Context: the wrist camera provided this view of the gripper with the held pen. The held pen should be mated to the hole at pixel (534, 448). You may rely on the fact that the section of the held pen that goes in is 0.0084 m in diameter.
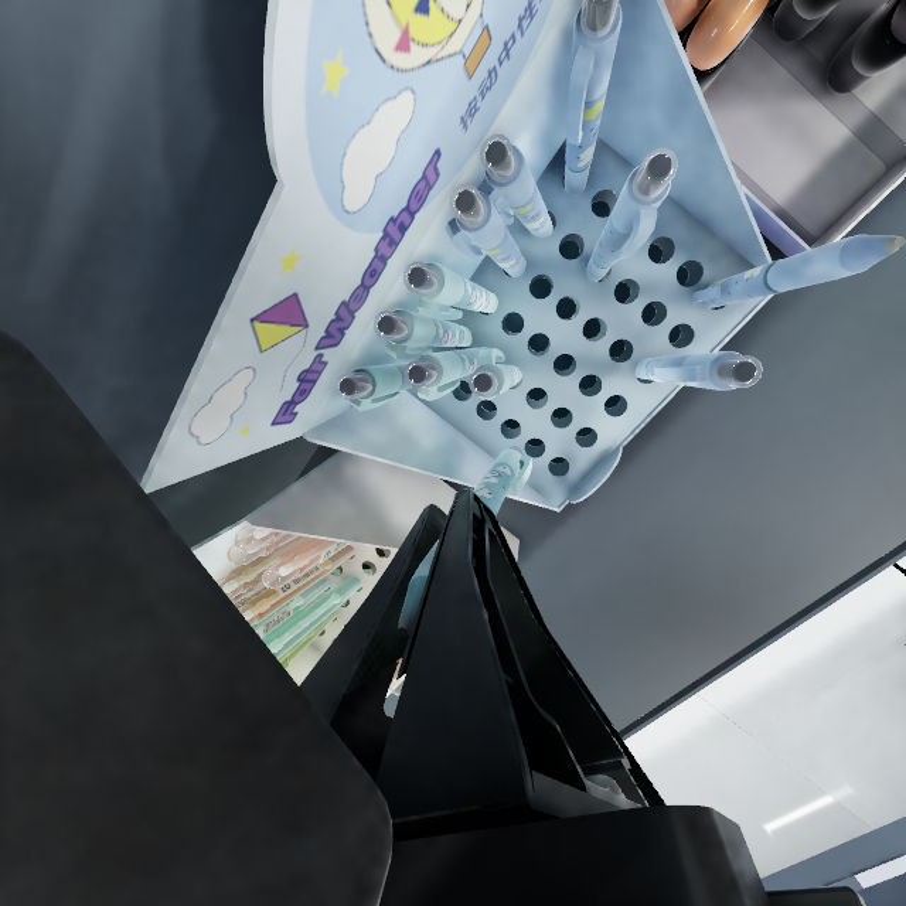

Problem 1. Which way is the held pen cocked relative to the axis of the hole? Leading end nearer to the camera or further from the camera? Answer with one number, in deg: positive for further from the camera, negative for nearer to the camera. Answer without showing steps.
+4

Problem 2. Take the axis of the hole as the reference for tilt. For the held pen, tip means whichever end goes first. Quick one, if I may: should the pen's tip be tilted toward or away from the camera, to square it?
Toward

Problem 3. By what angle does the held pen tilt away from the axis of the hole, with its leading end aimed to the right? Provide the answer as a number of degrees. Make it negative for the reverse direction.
+5

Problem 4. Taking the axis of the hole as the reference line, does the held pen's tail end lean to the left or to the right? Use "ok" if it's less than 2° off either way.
Left

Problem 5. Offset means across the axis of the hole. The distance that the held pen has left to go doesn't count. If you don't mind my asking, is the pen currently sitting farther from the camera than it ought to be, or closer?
closer

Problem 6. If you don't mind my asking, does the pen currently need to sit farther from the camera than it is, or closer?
farther

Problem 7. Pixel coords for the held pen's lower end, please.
(514, 453)

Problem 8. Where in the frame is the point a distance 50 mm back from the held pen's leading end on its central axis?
(494, 485)

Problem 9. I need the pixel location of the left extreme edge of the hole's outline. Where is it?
(524, 446)

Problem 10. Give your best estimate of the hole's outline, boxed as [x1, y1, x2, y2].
[524, 438, 545, 458]

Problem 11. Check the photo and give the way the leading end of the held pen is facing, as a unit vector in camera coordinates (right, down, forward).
[0.29, -0.24, 0.93]

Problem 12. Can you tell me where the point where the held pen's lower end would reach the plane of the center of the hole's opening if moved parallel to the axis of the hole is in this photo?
(518, 436)

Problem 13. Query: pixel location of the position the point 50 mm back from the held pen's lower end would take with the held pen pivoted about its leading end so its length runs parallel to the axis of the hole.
(506, 495)
